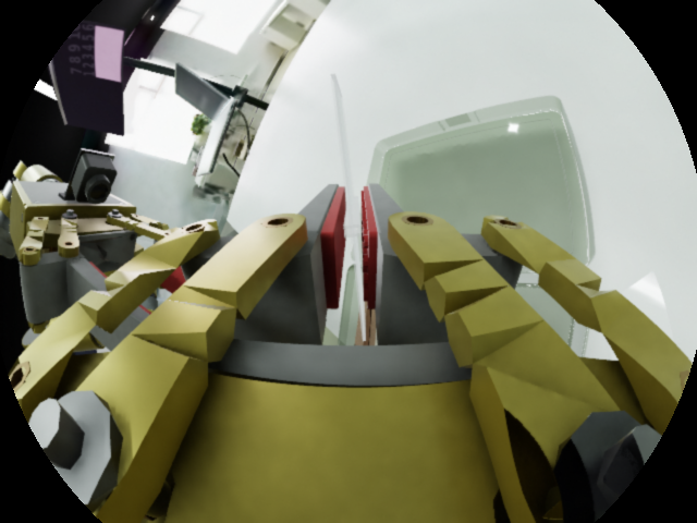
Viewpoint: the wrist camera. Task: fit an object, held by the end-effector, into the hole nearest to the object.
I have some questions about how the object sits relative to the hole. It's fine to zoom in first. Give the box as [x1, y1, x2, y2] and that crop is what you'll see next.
[100, 0, 530, 430]
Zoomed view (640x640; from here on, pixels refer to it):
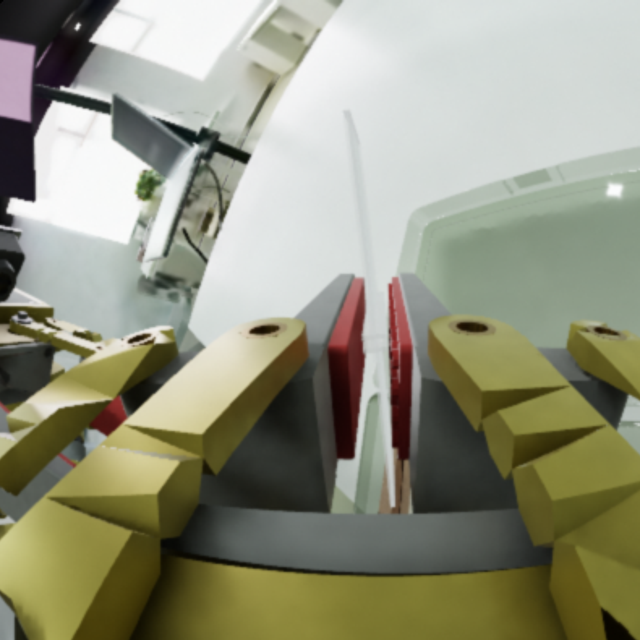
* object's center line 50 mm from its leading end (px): (377, 333)
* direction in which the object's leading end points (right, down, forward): [0.11, 0.88, 0.46]
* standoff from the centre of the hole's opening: 1 mm
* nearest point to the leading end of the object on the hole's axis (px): (399, 465)
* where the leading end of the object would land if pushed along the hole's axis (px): (391, 465)
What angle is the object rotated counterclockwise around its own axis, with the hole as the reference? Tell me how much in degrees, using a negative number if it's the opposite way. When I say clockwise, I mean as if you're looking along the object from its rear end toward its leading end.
5
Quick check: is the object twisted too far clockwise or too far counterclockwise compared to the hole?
counterclockwise
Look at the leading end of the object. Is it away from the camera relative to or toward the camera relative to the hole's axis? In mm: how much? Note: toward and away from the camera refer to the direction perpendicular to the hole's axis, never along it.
away, 2 mm
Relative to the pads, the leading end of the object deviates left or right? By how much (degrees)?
right, 5°
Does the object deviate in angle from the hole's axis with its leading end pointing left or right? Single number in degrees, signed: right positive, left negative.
1
